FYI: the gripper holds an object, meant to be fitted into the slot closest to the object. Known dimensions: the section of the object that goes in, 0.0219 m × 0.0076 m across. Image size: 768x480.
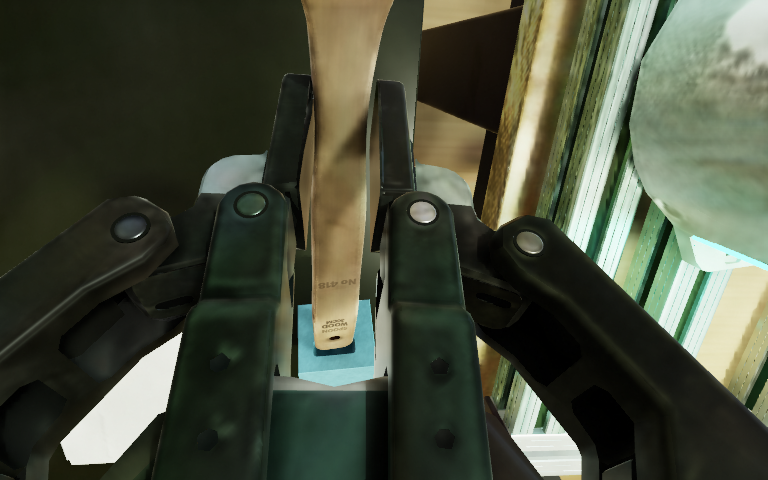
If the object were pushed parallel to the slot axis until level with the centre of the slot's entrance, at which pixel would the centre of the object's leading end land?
x=333, y=346

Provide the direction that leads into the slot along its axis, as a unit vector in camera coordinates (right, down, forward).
[-0.05, 0.61, 0.79]

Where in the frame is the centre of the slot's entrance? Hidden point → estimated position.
x=334, y=346

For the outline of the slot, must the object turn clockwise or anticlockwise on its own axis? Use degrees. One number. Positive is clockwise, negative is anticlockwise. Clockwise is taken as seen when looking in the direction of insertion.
4

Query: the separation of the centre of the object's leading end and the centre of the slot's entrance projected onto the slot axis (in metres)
0.004

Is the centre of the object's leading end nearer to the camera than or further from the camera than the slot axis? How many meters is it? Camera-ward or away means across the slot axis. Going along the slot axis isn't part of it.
0.000 m

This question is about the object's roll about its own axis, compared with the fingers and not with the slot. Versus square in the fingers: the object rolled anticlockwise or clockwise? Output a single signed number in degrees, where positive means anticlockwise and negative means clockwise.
10

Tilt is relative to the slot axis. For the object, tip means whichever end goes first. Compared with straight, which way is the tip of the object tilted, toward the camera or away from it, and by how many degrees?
Away from the camera, 8°

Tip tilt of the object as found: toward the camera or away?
As found, the tip is tilted 8° away from the camera.

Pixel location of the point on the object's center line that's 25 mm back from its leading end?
x=333, y=329
